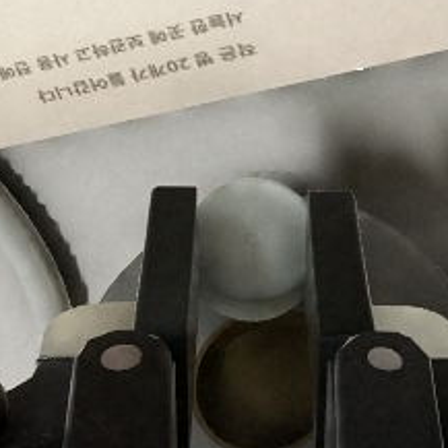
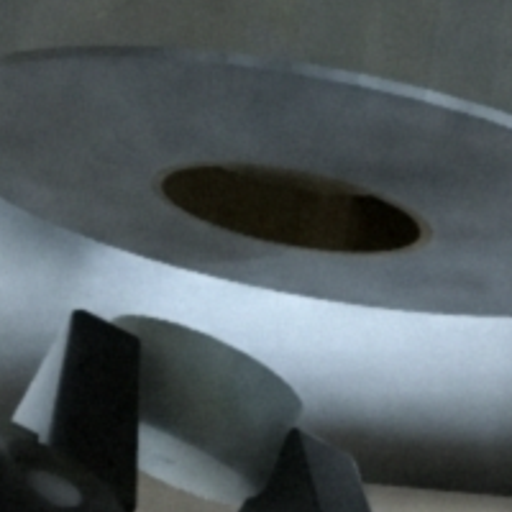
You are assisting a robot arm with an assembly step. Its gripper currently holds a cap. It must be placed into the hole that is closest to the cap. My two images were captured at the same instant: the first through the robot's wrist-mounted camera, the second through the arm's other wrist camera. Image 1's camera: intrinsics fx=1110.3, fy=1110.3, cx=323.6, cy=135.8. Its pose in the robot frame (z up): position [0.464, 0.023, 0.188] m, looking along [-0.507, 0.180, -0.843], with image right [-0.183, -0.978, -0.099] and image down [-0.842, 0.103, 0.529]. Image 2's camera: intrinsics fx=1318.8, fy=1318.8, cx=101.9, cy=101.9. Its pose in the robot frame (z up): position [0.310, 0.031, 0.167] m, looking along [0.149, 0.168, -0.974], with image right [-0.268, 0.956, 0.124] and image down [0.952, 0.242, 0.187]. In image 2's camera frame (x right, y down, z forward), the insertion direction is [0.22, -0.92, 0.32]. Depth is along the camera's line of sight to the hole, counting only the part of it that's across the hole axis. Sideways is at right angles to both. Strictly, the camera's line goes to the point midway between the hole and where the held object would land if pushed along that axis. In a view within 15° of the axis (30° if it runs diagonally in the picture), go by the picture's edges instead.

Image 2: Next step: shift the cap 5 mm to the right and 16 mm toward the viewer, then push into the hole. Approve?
Not yet. Swing the cap's rear end 11° to the right and 9° away from the viewer, pivoting on its leading end. Then make that move, and slide it straight in.
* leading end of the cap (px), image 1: (252, 258)
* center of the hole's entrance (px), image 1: (265, 379)
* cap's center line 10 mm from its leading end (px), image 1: (253, 237)
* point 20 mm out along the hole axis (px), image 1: (238, 338)
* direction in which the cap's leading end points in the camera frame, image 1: [-0.07, 0.44, 0.89]
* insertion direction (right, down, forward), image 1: [0.17, 0.51, 0.84]
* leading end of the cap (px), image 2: (203, 369)
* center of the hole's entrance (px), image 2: (288, 212)
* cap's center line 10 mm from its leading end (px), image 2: (165, 458)
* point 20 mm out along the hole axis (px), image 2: (249, 423)
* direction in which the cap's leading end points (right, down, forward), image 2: [0.42, -0.80, 0.43]
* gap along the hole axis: 14 mm
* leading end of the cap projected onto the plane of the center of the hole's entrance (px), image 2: (229, 240)
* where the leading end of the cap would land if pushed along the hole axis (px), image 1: (269, 290)
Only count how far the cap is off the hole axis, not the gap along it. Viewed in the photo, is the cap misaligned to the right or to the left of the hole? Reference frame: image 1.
Right
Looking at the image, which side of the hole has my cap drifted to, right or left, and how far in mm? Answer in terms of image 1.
Right, 8 mm
